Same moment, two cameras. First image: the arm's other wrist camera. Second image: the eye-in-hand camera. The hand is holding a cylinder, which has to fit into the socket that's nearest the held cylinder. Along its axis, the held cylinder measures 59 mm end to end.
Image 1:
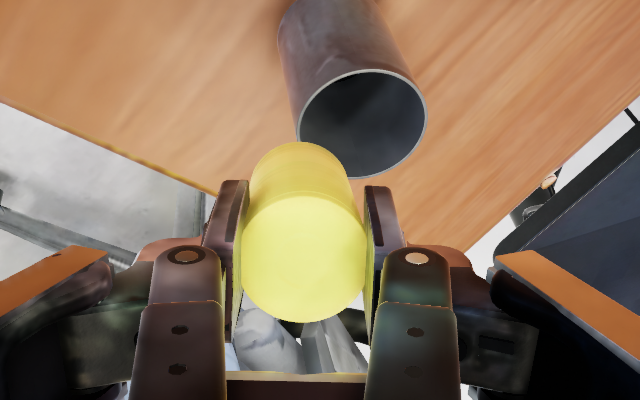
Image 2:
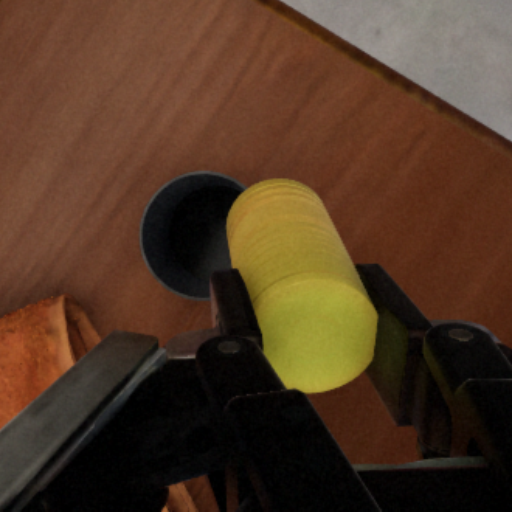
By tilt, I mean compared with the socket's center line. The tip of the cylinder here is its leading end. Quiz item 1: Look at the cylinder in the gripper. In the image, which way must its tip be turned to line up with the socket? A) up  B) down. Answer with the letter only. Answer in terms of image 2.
B

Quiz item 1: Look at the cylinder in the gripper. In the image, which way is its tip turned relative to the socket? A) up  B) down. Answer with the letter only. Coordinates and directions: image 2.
A

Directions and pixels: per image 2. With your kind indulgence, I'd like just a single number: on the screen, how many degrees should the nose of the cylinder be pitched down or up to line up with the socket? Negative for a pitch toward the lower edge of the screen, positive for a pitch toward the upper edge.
-25°

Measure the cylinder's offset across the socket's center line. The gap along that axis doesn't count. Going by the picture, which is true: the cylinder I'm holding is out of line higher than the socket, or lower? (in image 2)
higher

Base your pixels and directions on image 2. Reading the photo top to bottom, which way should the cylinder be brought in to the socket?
Toward the bottom

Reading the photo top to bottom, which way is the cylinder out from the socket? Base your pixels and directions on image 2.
Toward the top

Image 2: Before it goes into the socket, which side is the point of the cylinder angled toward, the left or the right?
It's angled toward the left.

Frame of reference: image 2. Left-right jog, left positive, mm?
24.2 mm

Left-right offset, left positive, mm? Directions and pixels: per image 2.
-24.2 mm
